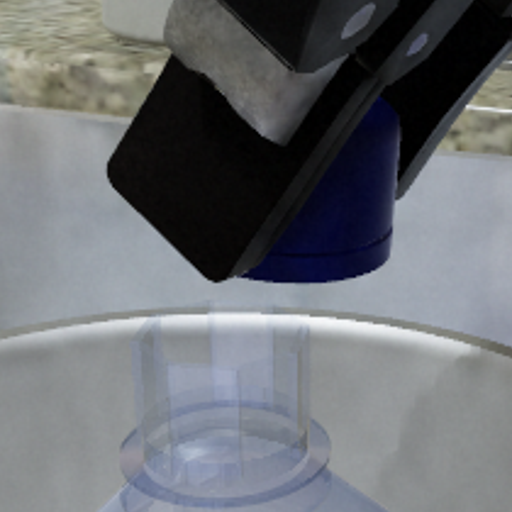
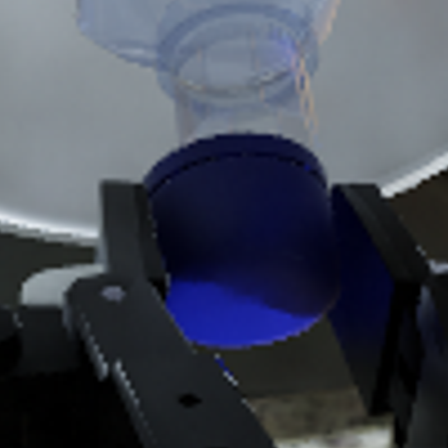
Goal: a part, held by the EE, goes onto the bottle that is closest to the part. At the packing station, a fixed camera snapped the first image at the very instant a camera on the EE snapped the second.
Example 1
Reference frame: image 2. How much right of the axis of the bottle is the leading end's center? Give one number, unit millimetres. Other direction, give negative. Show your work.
Leading end at (233, 193), bottle at (251, 148)
Gap along the axis ≈ 14.4 mm
Pushed straight on, it lands at (223, 125)
Its miss has a component of 23.8 px left
Scale that way ≈ 5.61 px/mm
Offset = 23.8 / 5.61 = 4.2 mm
=> -4.2
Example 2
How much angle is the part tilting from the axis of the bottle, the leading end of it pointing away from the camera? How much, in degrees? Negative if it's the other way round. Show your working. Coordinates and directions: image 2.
If it were straight, the part would be seen about 57° from end-on
It's seen about 53° from end-on
Its tail end leans 57 - 53 = 4° towards the camera, so its leading end points away from the camera
=> 4
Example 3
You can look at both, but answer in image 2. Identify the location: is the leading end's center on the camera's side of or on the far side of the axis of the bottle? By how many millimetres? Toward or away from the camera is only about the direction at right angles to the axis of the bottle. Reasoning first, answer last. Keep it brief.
Image 2: leading end at (233, 193), bottle at (251, 148)
Image 1: leading end at (283, 240), bottle at (222, 332)
Let g be the gap along the axis, d the offset away from image 2's camera, and s the offset to the right in image 2
s ≈ -4.2 mm
In image 2 it looks 7.0 mm out along the axis: 0.82 g + 0.58 d + 0.01 s = 7.0
In image 1 it looks 9.1 mm across the axis (right is positive): -0.92 d - 0.4 s = 9.1
Solving: g = 14.3 mm, d = -8.1 mm
=> 8.1 mm to the camera's side
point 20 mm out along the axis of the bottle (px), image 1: (218, 205)
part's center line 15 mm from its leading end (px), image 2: (242, 269)
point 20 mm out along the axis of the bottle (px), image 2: (265, 243)
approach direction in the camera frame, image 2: [-0.03, -0.80, 0.60]
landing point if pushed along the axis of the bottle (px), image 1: (284, 328)
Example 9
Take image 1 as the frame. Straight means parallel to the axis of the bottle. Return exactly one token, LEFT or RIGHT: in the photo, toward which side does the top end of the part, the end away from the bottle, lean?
RIGHT
